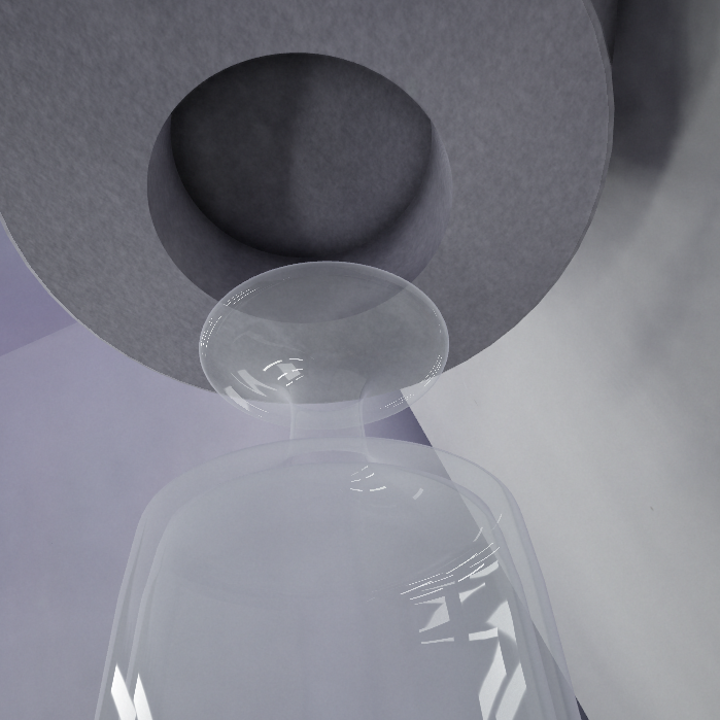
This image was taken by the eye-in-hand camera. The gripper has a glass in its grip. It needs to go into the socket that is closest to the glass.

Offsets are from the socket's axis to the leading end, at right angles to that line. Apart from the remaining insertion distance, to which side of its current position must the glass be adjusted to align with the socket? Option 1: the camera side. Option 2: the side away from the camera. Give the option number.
1
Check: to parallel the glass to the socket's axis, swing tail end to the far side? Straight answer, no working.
no
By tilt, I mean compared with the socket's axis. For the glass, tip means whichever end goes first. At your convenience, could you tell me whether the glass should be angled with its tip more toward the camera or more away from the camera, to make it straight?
Away
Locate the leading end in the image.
[324, 349]
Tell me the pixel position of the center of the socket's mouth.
[301, 212]
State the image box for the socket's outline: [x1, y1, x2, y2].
[148, 53, 452, 323]
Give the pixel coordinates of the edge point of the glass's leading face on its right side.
[444, 346]
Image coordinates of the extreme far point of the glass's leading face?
[324, 416]
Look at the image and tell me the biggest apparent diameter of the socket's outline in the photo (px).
305
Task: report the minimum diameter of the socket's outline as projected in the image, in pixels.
269
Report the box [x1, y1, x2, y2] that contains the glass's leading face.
[201, 257, 446, 416]
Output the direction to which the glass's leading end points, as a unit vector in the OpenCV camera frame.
[-0.04, -0.75, 0.67]
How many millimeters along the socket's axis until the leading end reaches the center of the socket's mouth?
7 mm
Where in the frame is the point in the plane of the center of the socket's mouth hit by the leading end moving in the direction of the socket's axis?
[323, 328]
